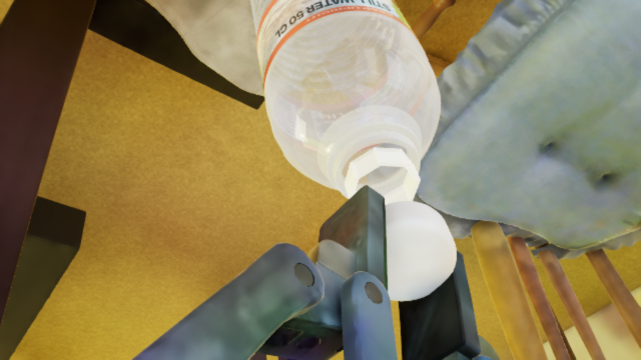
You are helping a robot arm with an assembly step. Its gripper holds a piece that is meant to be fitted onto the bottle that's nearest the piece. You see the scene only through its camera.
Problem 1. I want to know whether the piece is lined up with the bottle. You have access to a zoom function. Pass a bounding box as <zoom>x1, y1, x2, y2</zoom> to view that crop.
<zoom>320, 140, 490, 310</zoom>
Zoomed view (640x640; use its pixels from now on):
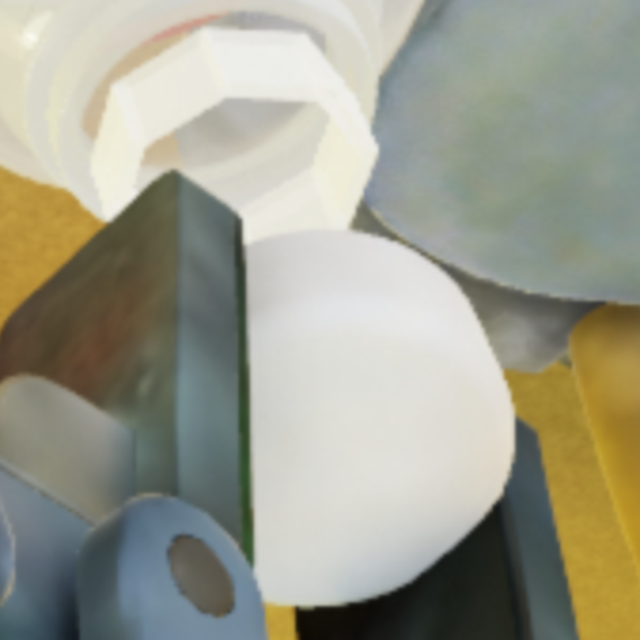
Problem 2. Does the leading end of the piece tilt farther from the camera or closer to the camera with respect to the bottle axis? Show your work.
Leading end at [304, 386]
10 mm back along its center line: [331, 461]
If it were straight, that would be at [340, 485]
The difference has a component of 21.6 px closer to the camera
At about 8.4 px/mm, that's 21.6 / 8.4 = 2.6 mm
Its tail end leans asin(2.6 / 10) = 15° that way, so its leading end points farther from the camera
Final answer: farther
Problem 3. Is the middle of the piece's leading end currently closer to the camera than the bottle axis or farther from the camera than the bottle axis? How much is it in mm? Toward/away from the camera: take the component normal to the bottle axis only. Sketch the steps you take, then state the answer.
Leading end at [304, 386], bottle at [242, 186]
Gap along the axis ≈ 18.8 mm
Pushed straight on, it lands at [244, 221]
Its miss has a component of 34.1 px farther from the camera
Scale that way ≈ 8.48 px/mm
Offset = 34.1 / 8.48 = 4.0 mm
Final answer: 4.0 mm farther
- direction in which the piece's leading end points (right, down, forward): [-0.07, -0.45, 0.89]
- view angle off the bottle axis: 45°
